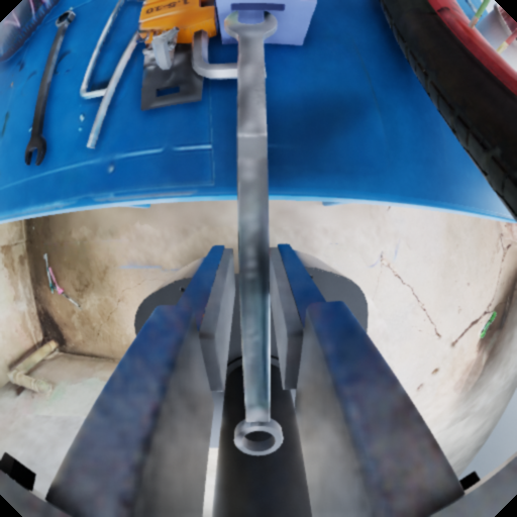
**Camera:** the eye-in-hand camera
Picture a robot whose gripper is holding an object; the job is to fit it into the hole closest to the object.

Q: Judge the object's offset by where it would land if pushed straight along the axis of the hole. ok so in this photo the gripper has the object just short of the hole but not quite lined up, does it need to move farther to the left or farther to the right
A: farther to the right

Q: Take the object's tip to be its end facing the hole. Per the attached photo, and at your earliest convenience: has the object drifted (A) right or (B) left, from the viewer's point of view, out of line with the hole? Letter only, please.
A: B

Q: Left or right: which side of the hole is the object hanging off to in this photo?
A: left

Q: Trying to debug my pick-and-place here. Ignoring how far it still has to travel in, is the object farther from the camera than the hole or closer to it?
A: Farther

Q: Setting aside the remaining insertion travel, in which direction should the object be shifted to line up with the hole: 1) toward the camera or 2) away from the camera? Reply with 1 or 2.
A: 1

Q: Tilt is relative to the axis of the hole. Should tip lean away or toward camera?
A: toward

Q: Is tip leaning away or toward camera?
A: away

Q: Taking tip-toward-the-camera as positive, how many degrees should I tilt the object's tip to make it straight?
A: 7.4 degrees
